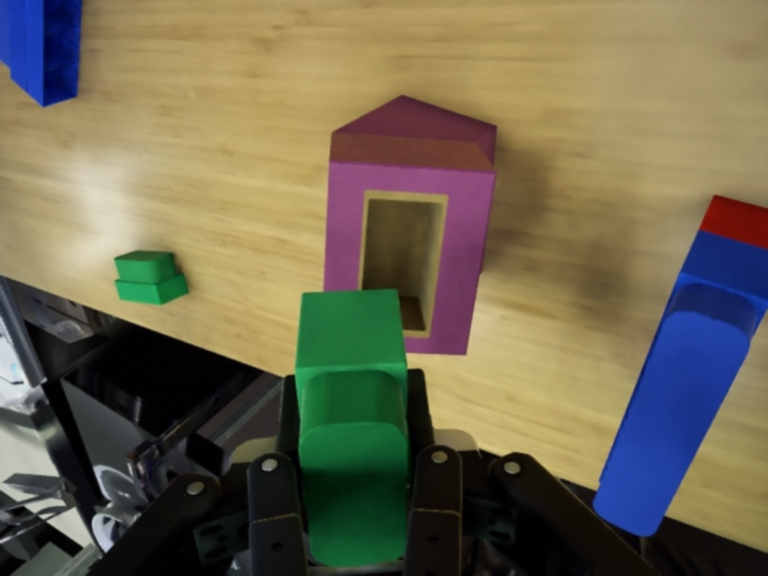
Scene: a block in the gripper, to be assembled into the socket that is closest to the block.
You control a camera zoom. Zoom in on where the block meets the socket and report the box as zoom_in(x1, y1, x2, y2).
zoom_in(190, 60, 640, 510)
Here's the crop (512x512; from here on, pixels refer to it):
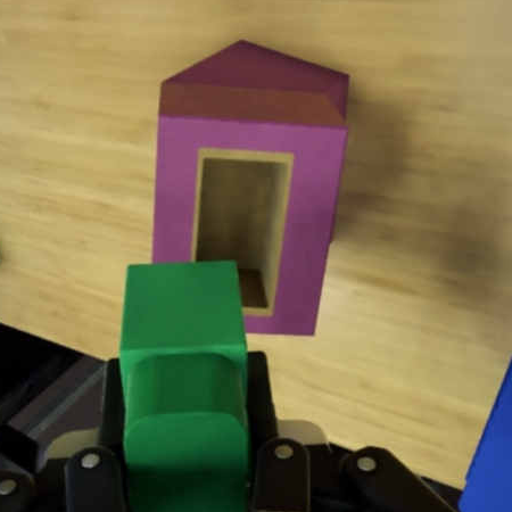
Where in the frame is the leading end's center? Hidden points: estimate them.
[185, 346]
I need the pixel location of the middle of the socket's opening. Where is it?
[237, 237]
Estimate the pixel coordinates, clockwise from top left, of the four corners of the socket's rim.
[203, 157], [288, 162], [268, 308], [192, 304]
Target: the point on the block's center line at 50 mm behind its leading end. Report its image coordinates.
[188, 476]
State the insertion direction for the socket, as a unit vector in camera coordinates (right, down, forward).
[-0.05, -0.45, 0.89]
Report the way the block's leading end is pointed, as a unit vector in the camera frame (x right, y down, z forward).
[-0.06, -0.55, 0.83]
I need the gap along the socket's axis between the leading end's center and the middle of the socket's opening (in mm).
70 mm
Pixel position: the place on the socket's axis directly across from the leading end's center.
[254, 333]
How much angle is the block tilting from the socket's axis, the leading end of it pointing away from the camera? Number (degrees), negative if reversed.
-6.4
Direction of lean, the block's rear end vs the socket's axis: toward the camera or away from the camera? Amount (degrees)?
away, 6.4°
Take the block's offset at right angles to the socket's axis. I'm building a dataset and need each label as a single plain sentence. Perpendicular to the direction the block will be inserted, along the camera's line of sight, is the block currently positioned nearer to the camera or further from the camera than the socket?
It is positioned further from the camera.
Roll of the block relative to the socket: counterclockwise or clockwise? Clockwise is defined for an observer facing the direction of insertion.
counterclockwise
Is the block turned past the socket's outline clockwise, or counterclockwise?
counterclockwise
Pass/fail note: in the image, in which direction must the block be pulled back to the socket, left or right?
Right
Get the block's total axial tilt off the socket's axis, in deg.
6.4°
